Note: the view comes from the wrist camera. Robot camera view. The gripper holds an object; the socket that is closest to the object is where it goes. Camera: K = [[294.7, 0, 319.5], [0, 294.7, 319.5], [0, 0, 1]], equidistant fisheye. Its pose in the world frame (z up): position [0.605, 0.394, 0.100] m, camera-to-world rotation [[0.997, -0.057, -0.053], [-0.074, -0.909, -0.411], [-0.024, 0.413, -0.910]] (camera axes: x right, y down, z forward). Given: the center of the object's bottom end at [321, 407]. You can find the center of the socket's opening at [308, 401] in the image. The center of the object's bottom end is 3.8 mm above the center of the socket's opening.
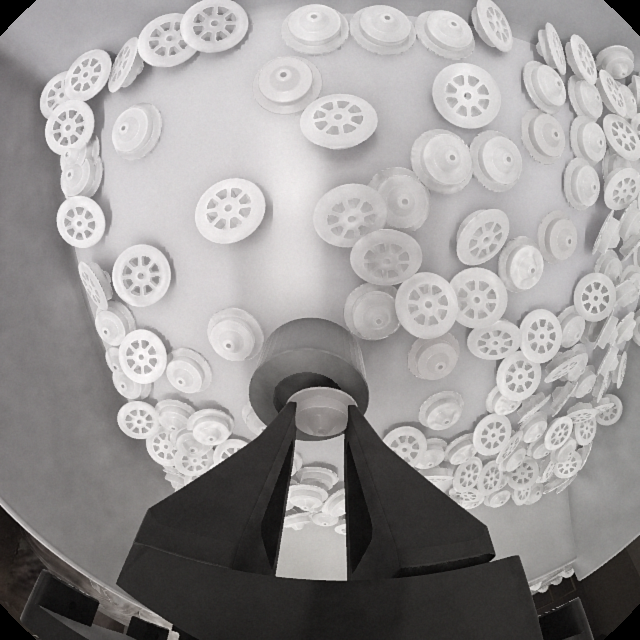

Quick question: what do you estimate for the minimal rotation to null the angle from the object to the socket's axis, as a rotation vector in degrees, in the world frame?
[-12, 2, 0]

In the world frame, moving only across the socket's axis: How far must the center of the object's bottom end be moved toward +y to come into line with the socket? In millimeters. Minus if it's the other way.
0.3

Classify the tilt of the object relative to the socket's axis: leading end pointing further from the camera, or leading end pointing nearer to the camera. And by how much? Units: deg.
12 deg nearer

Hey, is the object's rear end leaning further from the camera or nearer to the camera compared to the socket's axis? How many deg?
12 deg further

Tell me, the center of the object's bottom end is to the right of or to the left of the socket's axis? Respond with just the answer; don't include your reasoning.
Right

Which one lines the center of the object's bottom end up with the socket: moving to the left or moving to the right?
Left

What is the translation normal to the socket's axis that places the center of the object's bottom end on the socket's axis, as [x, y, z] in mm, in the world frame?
[-5.6, 0.3, 0.0]

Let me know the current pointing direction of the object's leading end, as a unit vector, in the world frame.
[0.03, 0.21, -0.98]
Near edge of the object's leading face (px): [323, 384]
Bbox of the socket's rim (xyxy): [272, 372, 344, 426]
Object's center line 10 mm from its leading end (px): [320, 428]
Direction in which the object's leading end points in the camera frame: [0.04, -0.60, 0.80]
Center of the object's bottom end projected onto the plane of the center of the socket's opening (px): [322, 401]
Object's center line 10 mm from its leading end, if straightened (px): [321, 425]
